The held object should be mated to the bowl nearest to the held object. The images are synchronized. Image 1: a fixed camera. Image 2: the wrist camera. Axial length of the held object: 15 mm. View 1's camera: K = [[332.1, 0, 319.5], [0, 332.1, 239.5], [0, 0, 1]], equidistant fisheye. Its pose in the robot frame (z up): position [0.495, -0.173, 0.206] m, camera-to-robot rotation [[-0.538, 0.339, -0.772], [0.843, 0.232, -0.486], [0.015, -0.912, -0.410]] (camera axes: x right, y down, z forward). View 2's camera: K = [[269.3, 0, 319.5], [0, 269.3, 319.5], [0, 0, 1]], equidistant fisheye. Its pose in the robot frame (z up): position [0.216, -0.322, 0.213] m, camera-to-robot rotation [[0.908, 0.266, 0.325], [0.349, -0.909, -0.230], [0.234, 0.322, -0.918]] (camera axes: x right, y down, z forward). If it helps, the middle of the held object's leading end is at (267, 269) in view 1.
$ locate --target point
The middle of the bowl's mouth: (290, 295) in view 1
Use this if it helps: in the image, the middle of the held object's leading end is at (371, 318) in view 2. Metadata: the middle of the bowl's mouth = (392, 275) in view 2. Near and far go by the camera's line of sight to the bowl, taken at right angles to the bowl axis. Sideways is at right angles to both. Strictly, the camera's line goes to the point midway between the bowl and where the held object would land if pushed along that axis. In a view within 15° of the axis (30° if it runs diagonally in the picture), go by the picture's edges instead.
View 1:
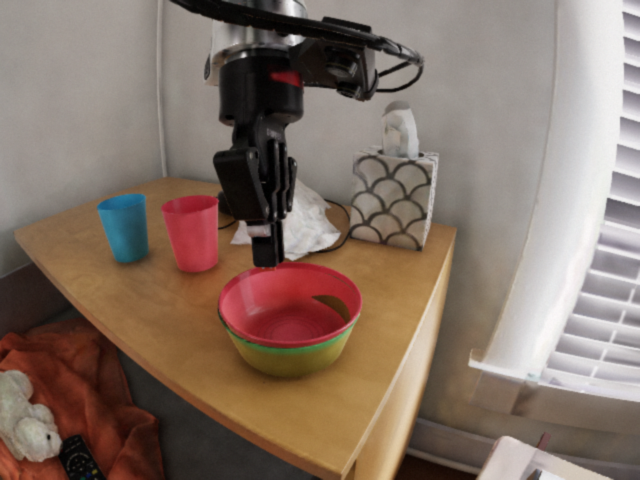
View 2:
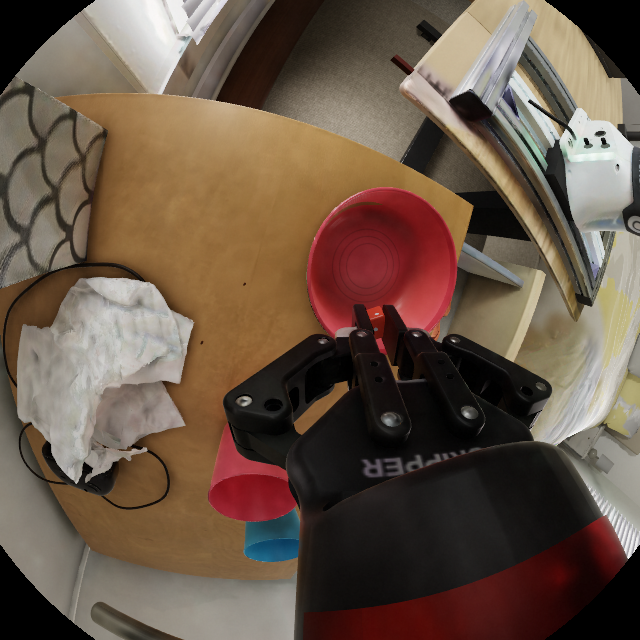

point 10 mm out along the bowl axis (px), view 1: (289, 285)
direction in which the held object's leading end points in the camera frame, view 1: [0.05, 0.99, 0.16]
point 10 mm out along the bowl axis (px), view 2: (400, 277)
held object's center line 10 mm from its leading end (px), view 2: (374, 325)
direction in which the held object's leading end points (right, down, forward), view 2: [0.01, -0.43, 0.90]
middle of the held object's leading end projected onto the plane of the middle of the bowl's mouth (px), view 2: (365, 313)
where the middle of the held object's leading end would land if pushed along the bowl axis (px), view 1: (268, 280)

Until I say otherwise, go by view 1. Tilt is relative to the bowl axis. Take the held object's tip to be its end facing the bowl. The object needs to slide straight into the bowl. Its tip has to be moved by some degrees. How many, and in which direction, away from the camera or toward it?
16 degrees, away from the camera.

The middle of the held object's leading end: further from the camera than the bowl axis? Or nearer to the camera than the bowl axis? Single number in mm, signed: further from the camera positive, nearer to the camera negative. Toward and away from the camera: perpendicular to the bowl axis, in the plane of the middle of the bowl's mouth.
27.2

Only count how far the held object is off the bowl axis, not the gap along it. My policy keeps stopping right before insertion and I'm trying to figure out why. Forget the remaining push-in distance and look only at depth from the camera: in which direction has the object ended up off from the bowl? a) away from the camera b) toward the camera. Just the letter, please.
a

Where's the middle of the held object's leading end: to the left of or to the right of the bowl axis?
left

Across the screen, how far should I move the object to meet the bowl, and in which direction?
18.4 mm to the right

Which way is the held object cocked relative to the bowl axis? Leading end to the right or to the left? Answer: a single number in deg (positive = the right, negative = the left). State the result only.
1

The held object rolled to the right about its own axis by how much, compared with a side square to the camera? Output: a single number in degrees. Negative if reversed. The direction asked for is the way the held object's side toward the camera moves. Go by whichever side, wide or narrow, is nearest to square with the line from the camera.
0

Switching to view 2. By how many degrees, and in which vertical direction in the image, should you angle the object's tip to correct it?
12° down

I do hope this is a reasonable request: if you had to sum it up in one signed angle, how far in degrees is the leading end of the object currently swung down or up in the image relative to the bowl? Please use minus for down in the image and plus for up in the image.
+12°
